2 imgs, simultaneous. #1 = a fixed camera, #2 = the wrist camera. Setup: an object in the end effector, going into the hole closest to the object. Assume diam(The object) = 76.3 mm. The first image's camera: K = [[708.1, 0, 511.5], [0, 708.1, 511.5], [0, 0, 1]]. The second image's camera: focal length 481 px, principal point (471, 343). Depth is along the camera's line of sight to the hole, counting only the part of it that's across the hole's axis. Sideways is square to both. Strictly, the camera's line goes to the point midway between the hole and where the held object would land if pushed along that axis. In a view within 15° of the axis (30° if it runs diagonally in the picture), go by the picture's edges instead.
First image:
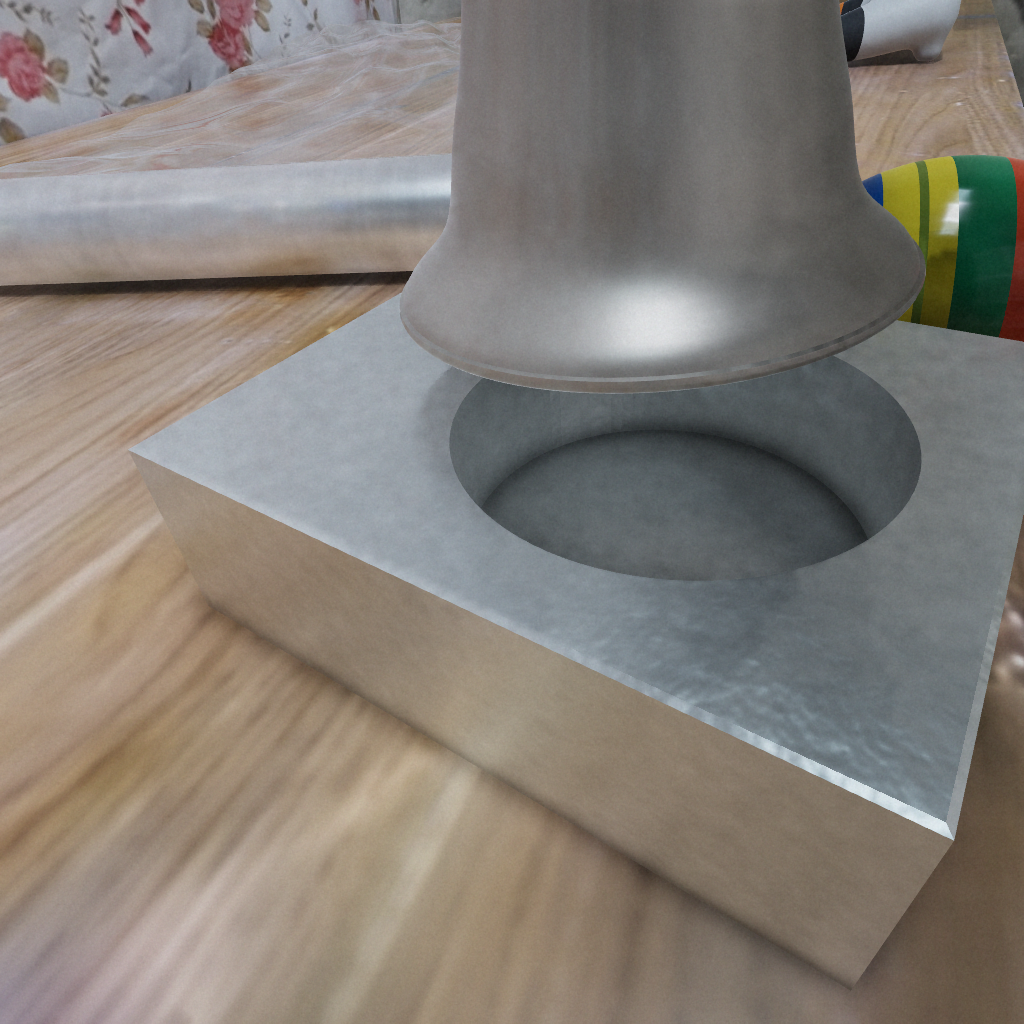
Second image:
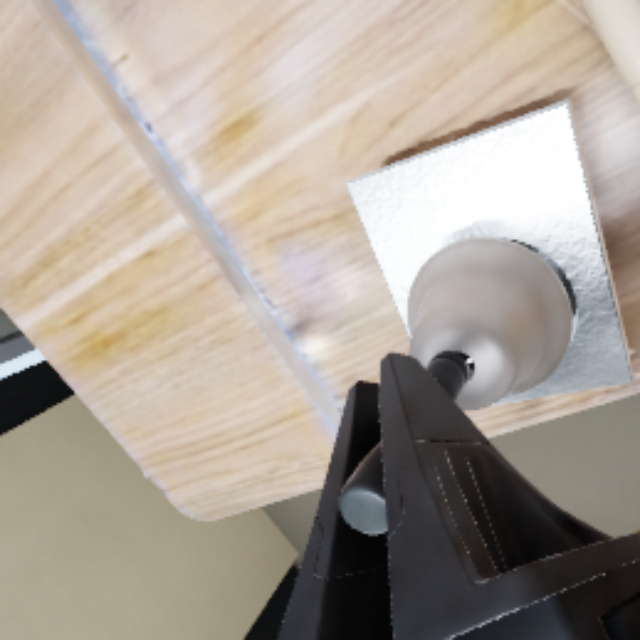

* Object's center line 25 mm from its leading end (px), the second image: (473, 341)
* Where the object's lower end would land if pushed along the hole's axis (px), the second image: (496, 301)
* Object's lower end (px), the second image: (487, 320)
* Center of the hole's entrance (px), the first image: (671, 420)
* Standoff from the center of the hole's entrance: 24.2 mm
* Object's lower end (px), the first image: (644, 275)
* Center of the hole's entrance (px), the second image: (499, 313)
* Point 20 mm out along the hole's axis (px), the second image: (492, 330)
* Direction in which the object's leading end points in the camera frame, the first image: [0.14, 0.78, 0.61]
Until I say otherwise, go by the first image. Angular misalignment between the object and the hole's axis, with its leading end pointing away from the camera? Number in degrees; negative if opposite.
-1
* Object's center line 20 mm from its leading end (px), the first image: (641, 133)
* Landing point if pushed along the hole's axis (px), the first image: (638, 409)
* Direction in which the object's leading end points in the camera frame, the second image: [0.25, -0.37, 0.89]
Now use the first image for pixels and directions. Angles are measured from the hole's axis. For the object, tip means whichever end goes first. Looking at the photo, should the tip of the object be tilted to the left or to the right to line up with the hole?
To the left.
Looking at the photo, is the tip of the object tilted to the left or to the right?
To the right.
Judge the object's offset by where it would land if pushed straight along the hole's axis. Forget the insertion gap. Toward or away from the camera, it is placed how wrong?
Too far away from the camera
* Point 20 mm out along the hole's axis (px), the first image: (680, 310)
